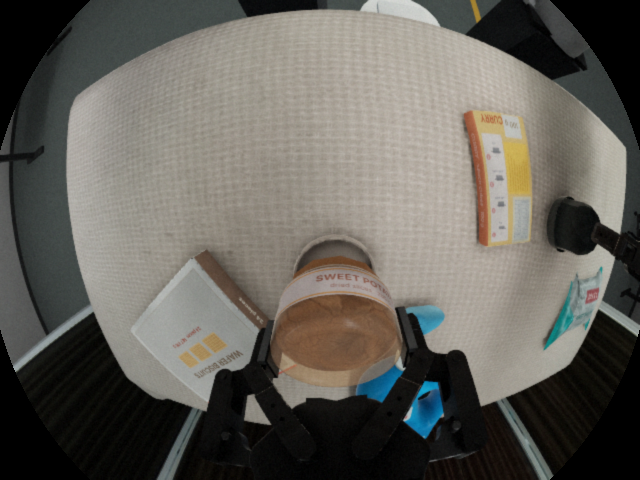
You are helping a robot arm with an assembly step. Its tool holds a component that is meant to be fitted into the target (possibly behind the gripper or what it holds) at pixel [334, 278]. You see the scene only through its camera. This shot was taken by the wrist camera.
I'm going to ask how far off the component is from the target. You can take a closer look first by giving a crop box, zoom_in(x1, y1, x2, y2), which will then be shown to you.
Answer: zoom_in(200, 160, 440, 400)
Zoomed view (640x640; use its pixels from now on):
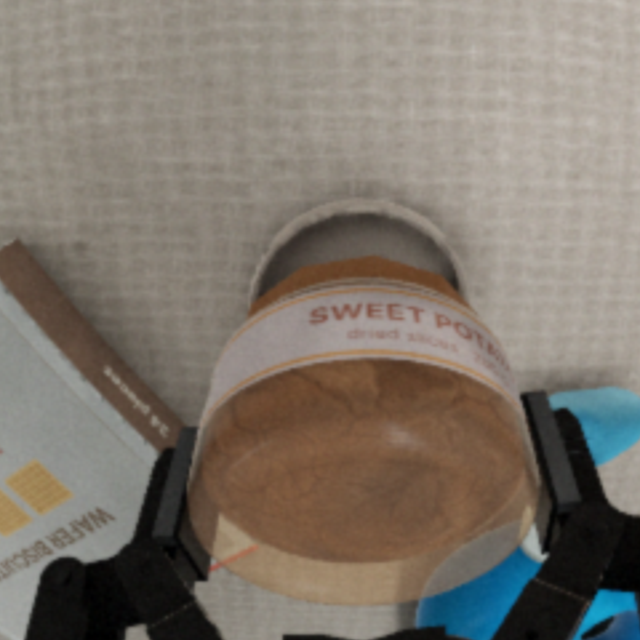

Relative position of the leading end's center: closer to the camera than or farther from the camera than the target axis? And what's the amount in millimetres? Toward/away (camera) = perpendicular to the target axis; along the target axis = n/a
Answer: 3.3 mm closer

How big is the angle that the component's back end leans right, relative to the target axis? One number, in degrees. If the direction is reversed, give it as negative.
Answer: -1

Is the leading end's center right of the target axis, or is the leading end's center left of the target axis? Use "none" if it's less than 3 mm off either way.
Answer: none

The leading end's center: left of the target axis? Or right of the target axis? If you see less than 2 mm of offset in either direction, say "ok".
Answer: ok

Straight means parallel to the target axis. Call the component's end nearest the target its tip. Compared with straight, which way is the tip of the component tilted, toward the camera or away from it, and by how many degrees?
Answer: Toward the camera, 13°
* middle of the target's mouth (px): (359, 315)
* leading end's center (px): (361, 362)
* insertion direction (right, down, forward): [0.04, -0.25, 0.97]
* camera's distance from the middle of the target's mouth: 22.5 cm
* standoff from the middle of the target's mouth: 42.0 mm
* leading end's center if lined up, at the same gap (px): (362, 371)
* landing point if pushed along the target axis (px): (358, 306)
